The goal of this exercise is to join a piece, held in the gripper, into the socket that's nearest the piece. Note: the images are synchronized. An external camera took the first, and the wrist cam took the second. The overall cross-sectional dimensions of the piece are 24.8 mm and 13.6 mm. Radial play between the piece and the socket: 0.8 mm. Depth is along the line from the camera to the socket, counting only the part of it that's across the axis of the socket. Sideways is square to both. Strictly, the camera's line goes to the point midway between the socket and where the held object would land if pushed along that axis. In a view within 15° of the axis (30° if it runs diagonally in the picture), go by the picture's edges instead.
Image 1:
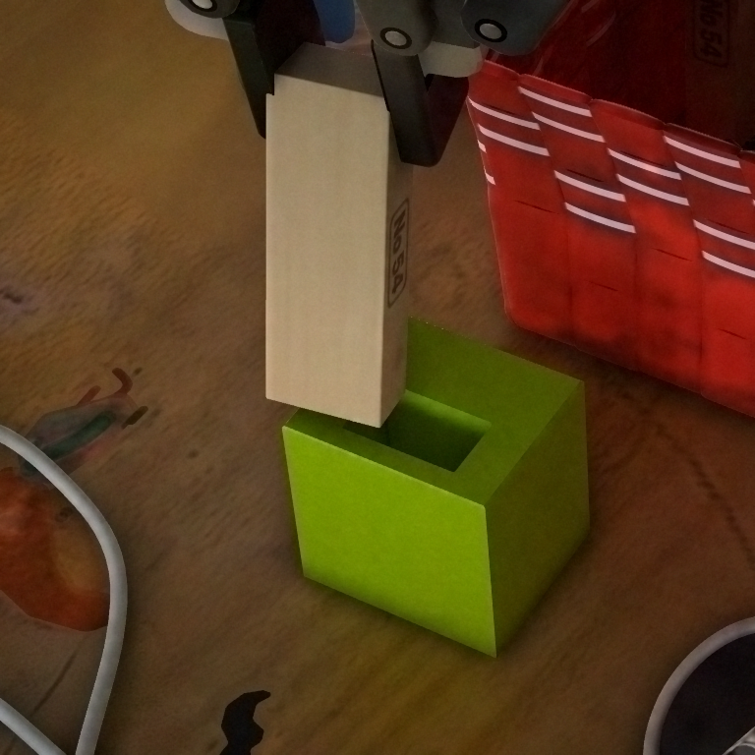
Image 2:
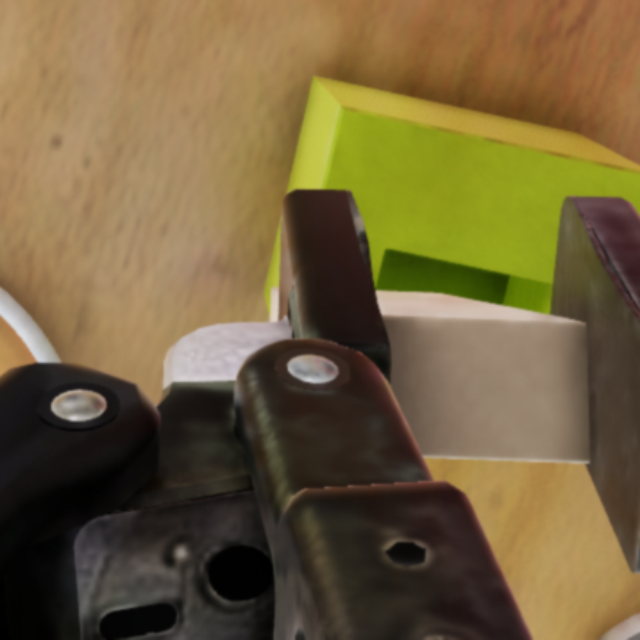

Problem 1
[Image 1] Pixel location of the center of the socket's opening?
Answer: x=417, y=425

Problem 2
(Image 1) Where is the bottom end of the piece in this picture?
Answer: x=335, y=395

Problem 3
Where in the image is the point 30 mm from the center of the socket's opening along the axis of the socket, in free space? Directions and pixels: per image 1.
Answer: x=406, y=317

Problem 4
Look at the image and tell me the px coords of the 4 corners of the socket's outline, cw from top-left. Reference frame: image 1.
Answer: x=381, y=380, x=493, y=423, x=454, y=472, x=341, y=427

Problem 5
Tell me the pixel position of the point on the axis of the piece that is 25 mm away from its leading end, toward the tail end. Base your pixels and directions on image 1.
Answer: x=337, y=291

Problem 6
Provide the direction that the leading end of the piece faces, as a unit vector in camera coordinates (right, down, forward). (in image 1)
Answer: [-0.02, 0.82, 0.58]

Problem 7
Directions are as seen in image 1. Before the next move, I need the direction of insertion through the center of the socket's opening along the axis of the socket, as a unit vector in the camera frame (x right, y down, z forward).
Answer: [0.08, 0.71, 0.70]

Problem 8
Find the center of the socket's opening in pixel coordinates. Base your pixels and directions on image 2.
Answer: x=460, y=316

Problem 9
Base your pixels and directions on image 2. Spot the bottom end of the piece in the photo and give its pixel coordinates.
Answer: x=354, y=337

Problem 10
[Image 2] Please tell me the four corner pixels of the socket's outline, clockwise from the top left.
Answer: x=385, y=247, x=559, y=285, x=535, y=384, x=361, y=346

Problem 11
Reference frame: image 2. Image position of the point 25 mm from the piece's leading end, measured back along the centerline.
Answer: x=384, y=350

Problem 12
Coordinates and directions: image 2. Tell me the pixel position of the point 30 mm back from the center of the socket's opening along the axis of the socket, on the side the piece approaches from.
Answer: x=502, y=373

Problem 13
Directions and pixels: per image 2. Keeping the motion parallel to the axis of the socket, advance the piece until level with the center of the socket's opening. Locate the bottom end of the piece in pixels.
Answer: x=350, y=327

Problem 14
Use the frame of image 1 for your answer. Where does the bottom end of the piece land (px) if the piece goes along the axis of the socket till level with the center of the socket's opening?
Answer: x=338, y=415

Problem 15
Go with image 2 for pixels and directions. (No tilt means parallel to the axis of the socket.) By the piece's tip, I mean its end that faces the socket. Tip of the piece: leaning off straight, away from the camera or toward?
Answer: Away

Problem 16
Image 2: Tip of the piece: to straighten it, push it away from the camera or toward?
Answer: Toward

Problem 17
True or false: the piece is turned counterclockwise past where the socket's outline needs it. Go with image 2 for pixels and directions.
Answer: True

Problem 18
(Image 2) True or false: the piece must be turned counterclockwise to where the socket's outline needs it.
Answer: False

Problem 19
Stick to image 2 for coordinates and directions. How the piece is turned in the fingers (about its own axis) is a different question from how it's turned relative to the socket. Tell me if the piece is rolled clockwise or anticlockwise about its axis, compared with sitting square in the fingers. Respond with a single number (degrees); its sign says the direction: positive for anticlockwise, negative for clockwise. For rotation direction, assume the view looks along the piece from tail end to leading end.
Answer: -1

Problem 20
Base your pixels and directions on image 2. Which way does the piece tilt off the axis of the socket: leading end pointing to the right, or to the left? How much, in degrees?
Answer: 7 deg left

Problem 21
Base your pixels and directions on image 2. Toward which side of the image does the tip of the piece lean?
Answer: Left

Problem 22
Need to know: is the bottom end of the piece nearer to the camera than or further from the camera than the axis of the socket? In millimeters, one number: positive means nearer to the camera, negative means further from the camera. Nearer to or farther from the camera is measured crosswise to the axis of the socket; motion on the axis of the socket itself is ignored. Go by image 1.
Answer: -5

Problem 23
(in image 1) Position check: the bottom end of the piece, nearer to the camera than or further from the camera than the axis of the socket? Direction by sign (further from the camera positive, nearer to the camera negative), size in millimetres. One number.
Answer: +5
